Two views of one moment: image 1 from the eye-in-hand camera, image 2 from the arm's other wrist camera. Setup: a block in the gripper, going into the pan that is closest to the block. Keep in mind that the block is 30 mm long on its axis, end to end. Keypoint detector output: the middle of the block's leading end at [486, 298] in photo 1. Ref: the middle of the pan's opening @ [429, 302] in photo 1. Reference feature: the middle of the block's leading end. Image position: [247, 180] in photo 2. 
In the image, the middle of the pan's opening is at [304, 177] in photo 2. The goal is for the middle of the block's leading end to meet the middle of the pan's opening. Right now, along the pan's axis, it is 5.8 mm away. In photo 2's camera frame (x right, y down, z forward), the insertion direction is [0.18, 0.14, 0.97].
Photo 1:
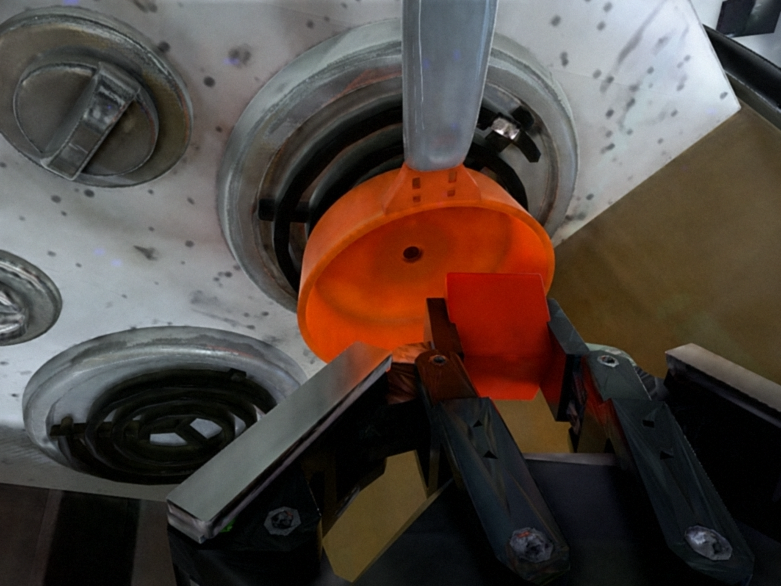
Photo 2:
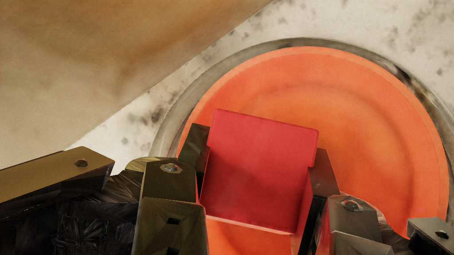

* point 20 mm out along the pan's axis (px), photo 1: [446, 350]
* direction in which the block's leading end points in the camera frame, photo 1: [0.01, -0.81, 0.59]
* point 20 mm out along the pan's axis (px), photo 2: [302, 174]
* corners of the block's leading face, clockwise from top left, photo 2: [212, 127], [300, 146], [284, 235], [192, 215]
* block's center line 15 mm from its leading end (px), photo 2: [252, 175]
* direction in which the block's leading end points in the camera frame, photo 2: [-0.05, 0.20, 0.98]
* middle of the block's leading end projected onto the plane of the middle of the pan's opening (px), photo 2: [249, 181]
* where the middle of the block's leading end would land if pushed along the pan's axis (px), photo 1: [480, 286]
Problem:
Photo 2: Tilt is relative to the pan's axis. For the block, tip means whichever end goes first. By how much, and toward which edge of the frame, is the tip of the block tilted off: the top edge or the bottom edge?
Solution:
3° toward the bottom edge
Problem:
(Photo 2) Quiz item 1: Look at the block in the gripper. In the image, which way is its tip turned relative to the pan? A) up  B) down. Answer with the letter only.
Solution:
B
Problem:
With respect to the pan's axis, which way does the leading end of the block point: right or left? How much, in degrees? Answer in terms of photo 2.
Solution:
13° left
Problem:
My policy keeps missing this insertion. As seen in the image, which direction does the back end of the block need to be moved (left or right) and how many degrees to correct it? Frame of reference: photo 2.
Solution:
Left, 13 degrees
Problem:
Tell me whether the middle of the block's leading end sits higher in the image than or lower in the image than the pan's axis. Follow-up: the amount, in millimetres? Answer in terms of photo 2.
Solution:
1.1 mm lower
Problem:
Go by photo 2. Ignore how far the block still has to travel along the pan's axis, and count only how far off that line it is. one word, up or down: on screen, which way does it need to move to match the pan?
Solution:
up
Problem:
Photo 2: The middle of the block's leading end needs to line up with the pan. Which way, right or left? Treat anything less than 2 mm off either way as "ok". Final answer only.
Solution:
right
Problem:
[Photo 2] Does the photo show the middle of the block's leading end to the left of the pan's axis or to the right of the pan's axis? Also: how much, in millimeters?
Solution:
18.1 mm left
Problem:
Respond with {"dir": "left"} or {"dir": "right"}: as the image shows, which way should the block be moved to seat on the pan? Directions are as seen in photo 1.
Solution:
{"dir": "left"}
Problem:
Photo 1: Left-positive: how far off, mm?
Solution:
-18.1 mm
